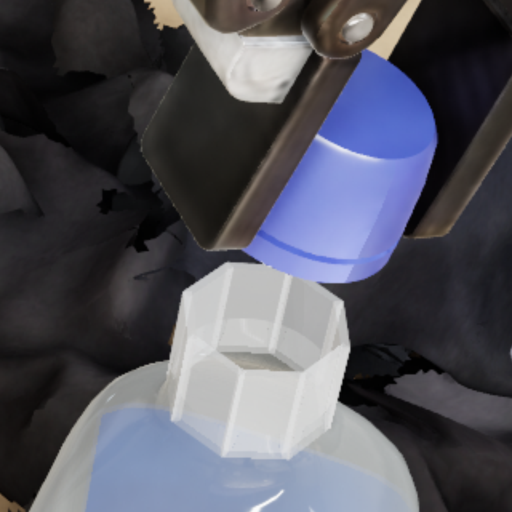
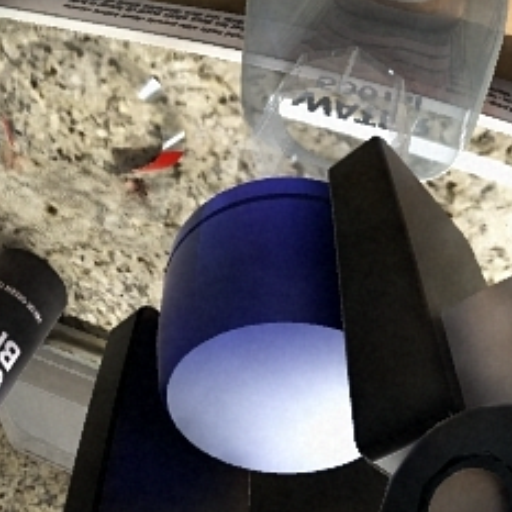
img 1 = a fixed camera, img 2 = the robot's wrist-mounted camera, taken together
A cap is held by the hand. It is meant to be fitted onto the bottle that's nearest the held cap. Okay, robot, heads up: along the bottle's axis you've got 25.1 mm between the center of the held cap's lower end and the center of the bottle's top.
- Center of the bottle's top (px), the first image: (266, 319)
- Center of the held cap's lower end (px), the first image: (290, 208)
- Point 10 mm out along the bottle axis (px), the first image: (278, 270)
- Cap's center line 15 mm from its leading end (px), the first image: (333, 131)
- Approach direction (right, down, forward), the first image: [-0.19, 0.74, 0.65]
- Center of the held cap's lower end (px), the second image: (287, 279)
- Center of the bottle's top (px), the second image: (325, 157)
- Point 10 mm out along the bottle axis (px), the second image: (313, 192)
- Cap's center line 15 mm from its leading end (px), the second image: (286, 364)
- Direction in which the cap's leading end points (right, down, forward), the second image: [-0.01, -0.57, 0.82]
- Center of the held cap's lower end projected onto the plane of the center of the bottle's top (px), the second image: (324, 176)
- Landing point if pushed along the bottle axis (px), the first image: (261, 336)
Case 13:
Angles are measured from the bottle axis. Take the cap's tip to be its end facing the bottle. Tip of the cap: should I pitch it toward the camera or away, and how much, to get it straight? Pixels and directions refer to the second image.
Toward, 7.6°
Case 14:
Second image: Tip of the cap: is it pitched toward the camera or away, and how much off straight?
Away, 7.6°
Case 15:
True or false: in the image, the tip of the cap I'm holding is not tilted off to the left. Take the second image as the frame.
False
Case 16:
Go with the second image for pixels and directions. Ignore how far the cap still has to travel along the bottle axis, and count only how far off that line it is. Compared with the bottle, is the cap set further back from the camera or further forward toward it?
Further back
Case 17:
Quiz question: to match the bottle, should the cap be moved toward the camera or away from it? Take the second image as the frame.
Toward it
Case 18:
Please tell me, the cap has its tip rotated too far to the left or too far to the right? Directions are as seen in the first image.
Too far to the left.
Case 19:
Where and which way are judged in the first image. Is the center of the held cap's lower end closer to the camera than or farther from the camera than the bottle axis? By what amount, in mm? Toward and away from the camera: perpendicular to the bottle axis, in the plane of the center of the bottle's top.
3.7 mm closer
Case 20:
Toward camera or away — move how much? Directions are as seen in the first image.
3.7 mm away from the camera.
